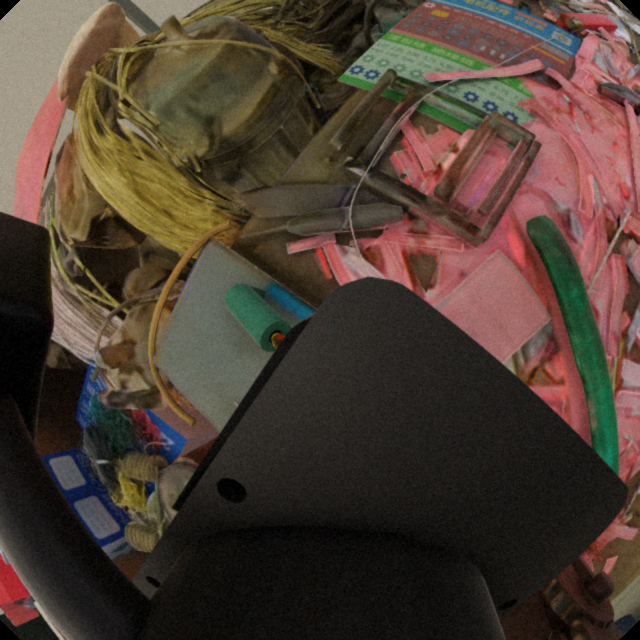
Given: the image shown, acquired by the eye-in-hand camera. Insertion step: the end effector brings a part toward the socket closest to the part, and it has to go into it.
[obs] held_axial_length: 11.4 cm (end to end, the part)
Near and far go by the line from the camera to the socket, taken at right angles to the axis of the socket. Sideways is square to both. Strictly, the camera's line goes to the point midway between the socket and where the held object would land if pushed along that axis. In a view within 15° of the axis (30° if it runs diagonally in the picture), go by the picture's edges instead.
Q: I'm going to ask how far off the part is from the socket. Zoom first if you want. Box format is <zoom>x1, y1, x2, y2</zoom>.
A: <zoom>220, 290, 320, 390</zoom>
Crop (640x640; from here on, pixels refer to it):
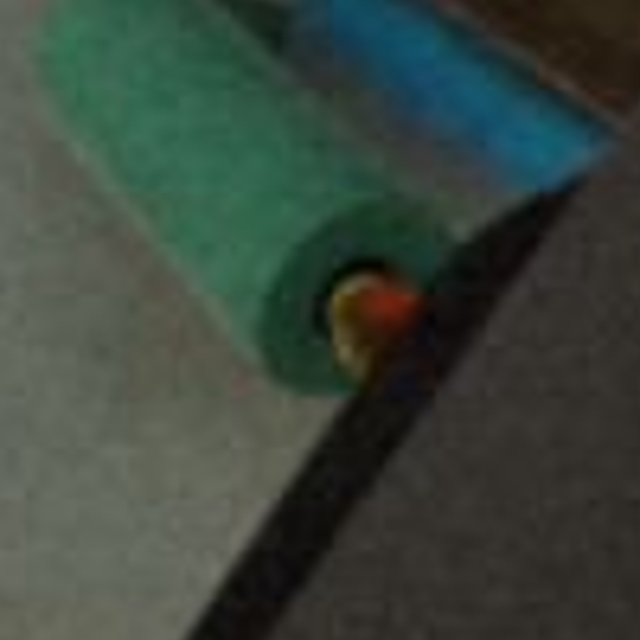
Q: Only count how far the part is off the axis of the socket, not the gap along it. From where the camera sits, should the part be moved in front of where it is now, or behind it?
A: behind
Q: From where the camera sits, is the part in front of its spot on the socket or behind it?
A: in front
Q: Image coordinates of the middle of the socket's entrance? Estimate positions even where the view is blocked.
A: (358, 298)
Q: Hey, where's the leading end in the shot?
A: (354, 300)
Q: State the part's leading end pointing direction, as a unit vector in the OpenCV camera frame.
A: [-0.61, -0.51, 0.60]
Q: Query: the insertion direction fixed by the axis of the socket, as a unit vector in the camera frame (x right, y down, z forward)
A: [-0.61, -0.50, 0.61]
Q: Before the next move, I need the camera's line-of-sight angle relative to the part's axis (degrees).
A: 49
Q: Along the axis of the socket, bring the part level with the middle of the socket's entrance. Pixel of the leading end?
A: (332, 277)
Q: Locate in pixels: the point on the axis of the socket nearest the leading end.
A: (381, 322)
